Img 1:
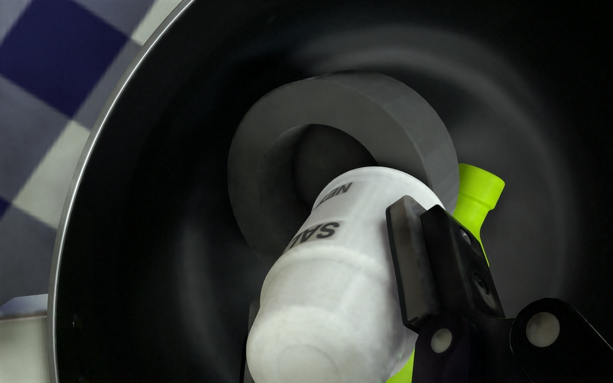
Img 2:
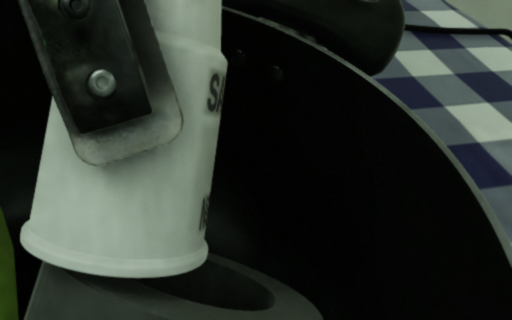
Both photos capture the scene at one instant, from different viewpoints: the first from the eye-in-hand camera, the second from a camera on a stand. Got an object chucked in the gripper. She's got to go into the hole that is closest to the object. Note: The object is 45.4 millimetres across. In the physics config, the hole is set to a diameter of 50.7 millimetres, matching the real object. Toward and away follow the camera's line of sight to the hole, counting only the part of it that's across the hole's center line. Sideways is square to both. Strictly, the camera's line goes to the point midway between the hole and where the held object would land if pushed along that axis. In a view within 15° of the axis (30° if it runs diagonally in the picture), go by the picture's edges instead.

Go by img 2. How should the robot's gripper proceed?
Tilt the object's rear end 8° right and 6° to the far side, pivoting on its leading end. Move the object 21.2 mm right and 13.6 mm to the far side. Then guide it straight in.
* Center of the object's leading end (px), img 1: (379, 234)
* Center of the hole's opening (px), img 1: (319, 197)
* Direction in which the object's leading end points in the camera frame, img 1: [0.33, -0.34, 0.88]
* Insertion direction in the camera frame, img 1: [0.49, -0.29, 0.83]
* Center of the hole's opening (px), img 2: (191, 274)
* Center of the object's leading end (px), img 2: (118, 243)
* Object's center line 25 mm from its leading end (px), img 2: (133, 147)
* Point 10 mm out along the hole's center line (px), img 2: (202, 240)
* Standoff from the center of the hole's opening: 5.7 mm
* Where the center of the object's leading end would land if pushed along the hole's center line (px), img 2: (111, 265)
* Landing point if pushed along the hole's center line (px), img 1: (385, 228)

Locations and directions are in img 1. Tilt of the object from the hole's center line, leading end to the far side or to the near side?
Far side

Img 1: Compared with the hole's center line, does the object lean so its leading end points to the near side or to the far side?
Far side
